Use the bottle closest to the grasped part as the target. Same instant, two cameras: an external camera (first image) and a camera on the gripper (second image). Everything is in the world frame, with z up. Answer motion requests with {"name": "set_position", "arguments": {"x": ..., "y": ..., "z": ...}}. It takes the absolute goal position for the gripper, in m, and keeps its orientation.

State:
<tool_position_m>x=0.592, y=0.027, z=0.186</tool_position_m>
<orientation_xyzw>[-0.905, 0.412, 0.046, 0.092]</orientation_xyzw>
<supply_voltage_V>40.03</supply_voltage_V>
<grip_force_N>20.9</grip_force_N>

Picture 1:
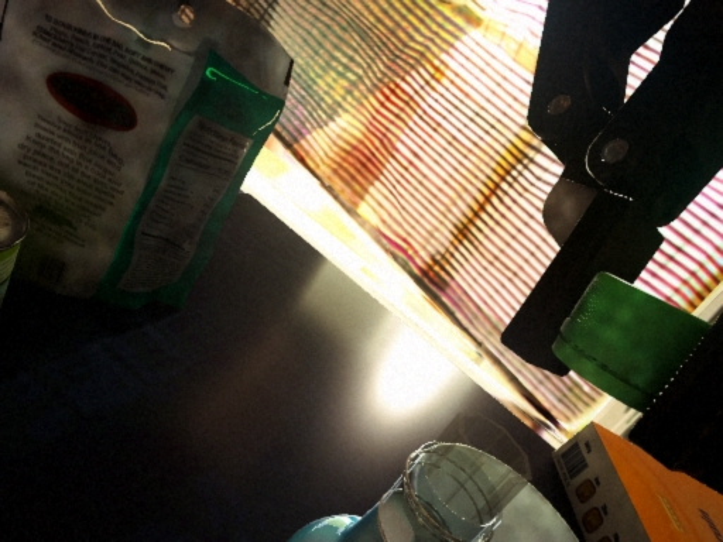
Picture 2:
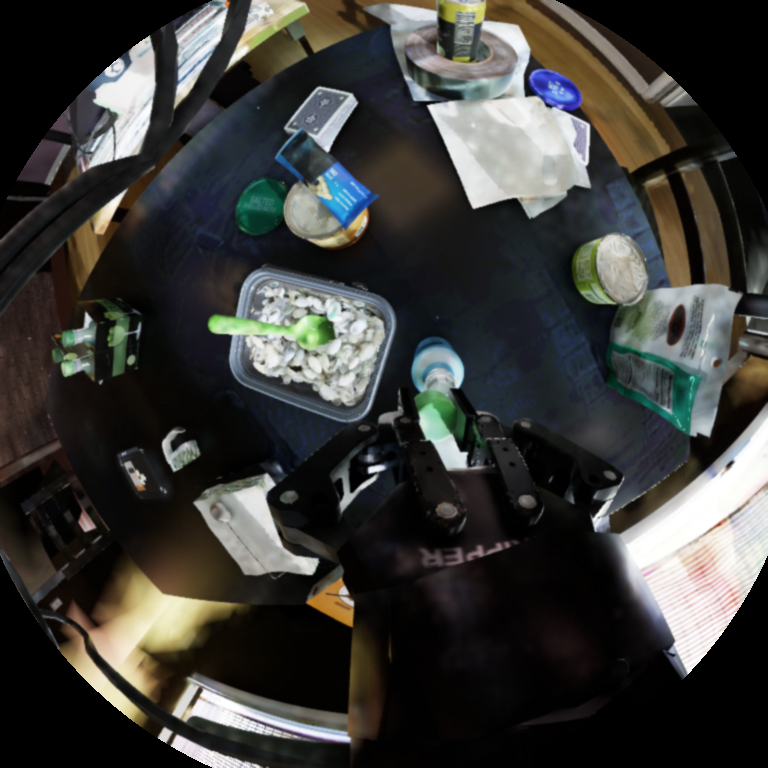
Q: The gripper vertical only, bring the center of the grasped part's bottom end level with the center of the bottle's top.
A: {"name": "set_position", "arguments": {"x": 0.592, "y": 0.027, "z": 0.157}}

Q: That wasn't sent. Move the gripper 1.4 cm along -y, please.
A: {"name": "set_position", "arguments": {"x": 0.592, "y": 0.013, "z": 0.186}}
